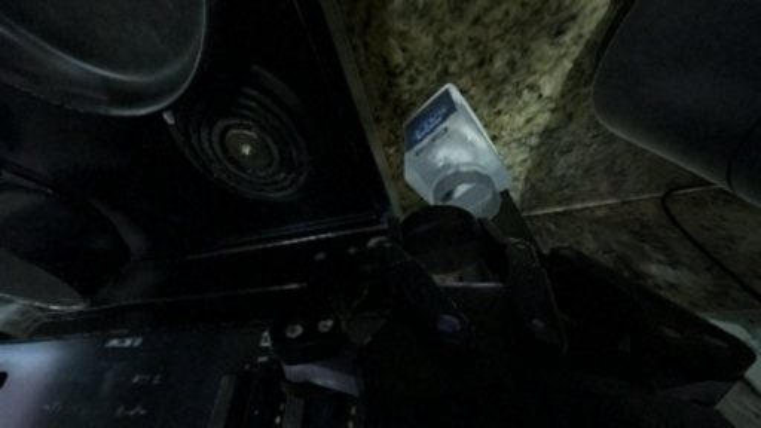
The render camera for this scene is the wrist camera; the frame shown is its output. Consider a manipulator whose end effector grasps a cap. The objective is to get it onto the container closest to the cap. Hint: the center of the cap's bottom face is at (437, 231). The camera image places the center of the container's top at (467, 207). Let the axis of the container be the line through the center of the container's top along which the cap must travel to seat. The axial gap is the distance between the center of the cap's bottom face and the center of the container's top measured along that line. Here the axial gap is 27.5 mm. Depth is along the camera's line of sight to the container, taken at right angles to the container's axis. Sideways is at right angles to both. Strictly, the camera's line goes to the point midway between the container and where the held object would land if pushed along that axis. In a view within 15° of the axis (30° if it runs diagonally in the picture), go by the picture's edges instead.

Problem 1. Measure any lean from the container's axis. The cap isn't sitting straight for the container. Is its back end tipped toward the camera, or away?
Away
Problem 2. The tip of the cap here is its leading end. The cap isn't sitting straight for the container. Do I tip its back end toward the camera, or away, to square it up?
Toward
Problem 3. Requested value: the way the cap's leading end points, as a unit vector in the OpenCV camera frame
[0.05, -0.74, 0.68]
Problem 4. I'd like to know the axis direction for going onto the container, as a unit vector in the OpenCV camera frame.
[0.07, -0.68, 0.73]
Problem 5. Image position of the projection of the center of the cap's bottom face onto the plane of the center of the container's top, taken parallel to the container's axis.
(433, 206)
